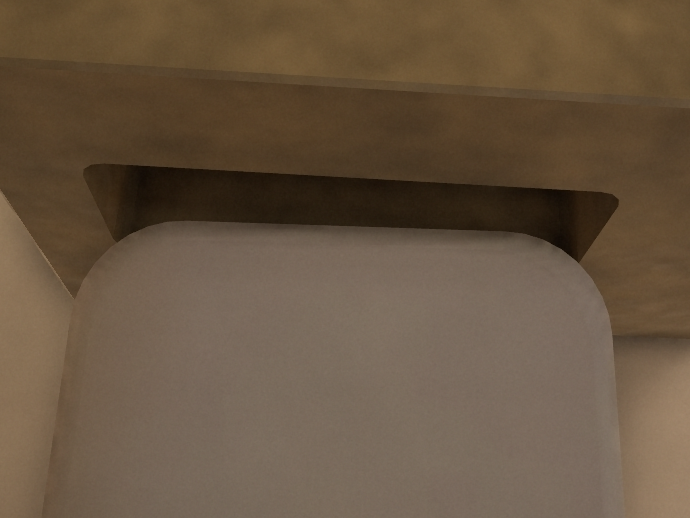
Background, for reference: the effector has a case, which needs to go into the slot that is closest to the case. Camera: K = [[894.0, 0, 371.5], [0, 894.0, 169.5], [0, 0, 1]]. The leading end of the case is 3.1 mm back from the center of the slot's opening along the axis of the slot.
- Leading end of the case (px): [346, 245]
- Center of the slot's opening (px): [350, 222]
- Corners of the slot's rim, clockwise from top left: [76, 161], [627, 193], [572, 272], [117, 247]
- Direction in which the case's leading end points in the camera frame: [0.03, -0.93, 0.36]
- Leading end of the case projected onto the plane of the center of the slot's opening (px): [348, 220]
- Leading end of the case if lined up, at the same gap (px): [349, 247]
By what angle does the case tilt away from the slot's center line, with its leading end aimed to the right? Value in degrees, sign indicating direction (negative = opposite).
-0.7
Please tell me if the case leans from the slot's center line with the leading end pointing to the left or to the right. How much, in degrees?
Left, 0.7°
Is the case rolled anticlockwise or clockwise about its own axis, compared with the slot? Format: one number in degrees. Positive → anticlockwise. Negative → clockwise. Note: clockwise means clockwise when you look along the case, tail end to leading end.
1.4
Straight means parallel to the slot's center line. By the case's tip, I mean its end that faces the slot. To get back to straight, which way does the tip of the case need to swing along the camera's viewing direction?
Away from the camera
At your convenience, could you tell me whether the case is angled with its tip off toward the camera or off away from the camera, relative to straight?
Toward
